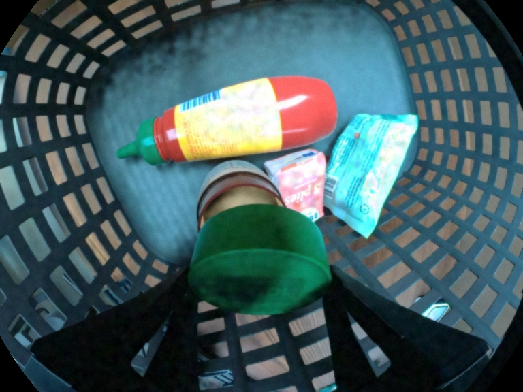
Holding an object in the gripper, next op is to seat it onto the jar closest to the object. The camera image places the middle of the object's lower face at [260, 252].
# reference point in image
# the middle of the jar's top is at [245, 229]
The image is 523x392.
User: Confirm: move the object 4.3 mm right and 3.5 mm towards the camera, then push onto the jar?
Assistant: No. That move goes the wrong way. Tilt the object's tail end 15 degrees right and 16 degrees towards the camera, pivoting on its leading end. Move the object 4.3 mm left and 3.5 mm towards the camera. Then slide it straight on.
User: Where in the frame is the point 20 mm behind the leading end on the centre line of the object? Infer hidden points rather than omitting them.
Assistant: [259, 285]
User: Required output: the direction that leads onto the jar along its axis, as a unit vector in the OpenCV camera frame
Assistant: [-0.20, -0.31, 0.93]
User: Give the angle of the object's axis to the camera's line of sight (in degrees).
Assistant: 53 degrees
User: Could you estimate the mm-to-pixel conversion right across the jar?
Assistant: 1.6
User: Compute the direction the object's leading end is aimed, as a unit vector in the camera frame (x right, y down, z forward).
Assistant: [0.01, -0.60, 0.80]
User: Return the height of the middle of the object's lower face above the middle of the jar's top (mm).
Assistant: 22.8 mm
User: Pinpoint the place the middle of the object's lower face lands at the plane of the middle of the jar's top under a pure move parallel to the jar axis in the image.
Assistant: [253, 232]
